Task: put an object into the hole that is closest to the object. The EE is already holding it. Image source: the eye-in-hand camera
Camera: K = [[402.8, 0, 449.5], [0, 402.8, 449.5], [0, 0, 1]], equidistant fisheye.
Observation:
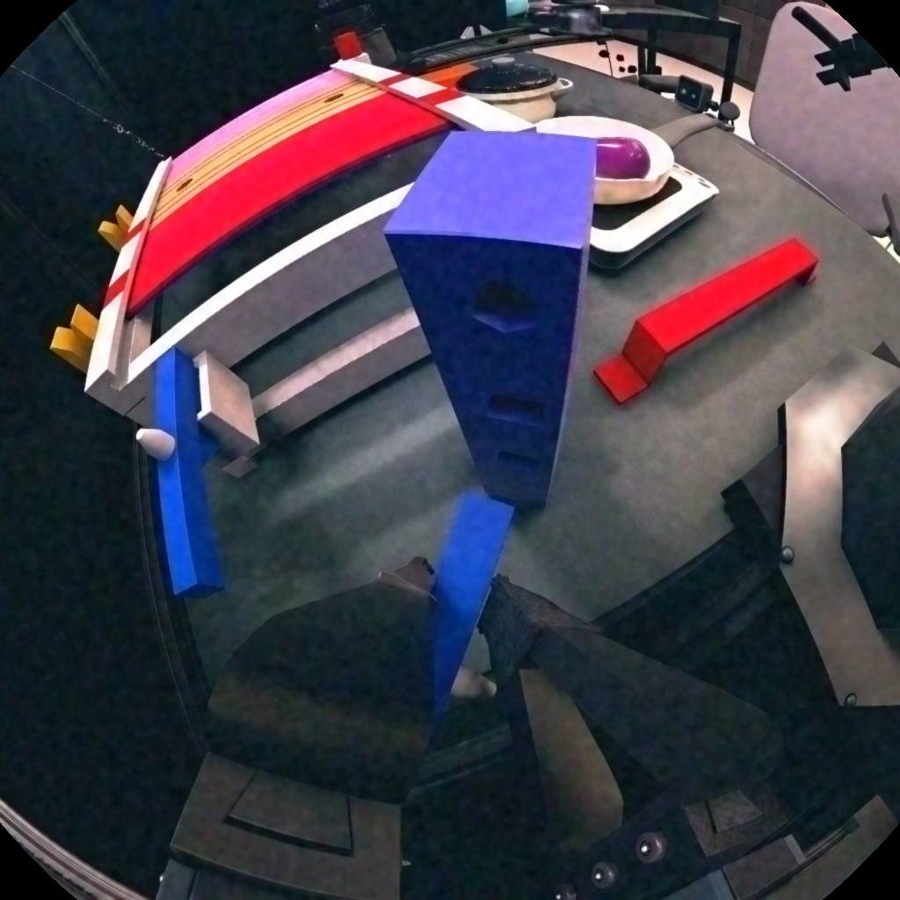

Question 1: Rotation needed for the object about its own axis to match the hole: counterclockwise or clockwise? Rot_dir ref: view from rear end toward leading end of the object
Counterclockwise
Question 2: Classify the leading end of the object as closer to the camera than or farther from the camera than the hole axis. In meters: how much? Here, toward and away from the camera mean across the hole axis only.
Farther, 0.0104 m
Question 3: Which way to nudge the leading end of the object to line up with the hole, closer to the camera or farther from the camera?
Closer
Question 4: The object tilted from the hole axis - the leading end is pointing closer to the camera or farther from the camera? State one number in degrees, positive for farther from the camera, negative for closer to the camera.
-6
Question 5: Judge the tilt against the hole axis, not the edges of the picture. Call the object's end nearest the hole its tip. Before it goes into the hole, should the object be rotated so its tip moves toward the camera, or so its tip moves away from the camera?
It should be rotated so its tip moves away from the camera.
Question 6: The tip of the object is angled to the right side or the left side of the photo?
It is angled to the right side.
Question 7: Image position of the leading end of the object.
x=487, y=500
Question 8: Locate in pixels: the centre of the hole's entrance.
x=512, y=410
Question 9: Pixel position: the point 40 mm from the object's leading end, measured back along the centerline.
x=442, y=631
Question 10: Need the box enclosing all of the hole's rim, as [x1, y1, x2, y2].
[479, 391, 543, 428]
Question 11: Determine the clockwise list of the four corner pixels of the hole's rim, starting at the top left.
x=479, y=391, x=543, y=403, x=542, y=428, x=485, y=416
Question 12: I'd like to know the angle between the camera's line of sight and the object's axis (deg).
84 degrees
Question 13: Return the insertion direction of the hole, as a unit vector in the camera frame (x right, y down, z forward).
[0.30, -0.91, 0.30]
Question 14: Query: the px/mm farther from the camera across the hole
1.5
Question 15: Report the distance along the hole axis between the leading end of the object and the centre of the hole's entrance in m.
0.0241 m
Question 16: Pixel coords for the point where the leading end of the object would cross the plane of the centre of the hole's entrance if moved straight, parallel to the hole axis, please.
x=508, y=424
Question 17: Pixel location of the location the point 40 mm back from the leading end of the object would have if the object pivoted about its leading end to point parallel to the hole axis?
x=445, y=636
